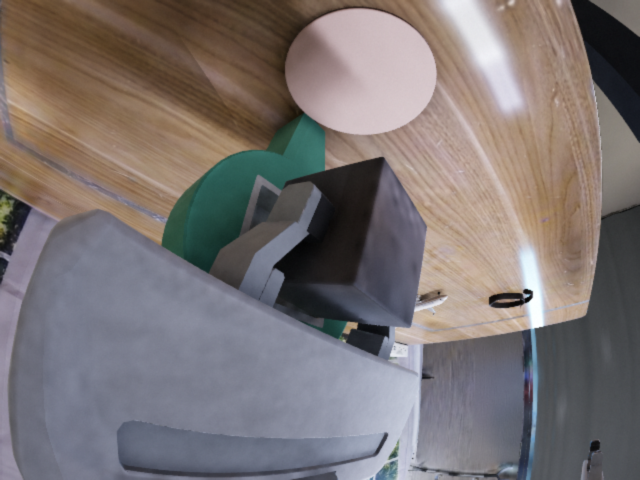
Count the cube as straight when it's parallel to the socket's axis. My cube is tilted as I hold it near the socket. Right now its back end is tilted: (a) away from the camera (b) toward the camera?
b
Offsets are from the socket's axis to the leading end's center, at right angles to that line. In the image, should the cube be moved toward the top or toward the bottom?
Top
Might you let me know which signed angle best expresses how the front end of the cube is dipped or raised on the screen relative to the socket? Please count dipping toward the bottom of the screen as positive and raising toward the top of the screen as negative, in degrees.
-10°
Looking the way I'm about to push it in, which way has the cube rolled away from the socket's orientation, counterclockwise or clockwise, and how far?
Clockwise, 4°.
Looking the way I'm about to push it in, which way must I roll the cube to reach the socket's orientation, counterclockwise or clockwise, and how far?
Counterclockwise, 4°.
